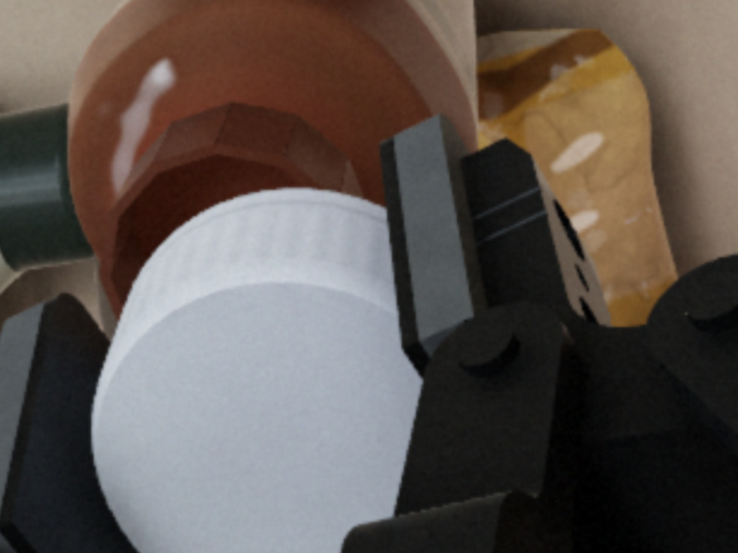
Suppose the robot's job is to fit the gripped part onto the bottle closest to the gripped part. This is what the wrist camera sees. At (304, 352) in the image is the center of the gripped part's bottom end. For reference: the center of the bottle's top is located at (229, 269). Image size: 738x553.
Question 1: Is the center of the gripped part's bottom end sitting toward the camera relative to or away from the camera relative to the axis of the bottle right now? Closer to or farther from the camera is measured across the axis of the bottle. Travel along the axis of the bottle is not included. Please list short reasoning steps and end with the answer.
Leading end at (304, 352), bottle at (229, 269)
Gap along the axis ≈ 35.8 mm
Pushed straight on, it lands at (329, 229)
Its miss has a component of 65.6 px toward the camera
Scale that way ≈ 7.51 px/mm
Offset = 65.6 / 7.51 = 8.7 mm
So: toward
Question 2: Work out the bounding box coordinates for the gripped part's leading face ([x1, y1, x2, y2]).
[124, 182, 489, 512]
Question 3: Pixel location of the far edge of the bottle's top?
(198, 386)
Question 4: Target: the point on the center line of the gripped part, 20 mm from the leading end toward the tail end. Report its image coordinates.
(289, 454)
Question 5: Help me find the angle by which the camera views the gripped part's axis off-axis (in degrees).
29°
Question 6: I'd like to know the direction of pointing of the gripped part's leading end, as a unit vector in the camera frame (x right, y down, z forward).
[0.11, -0.31, 0.94]
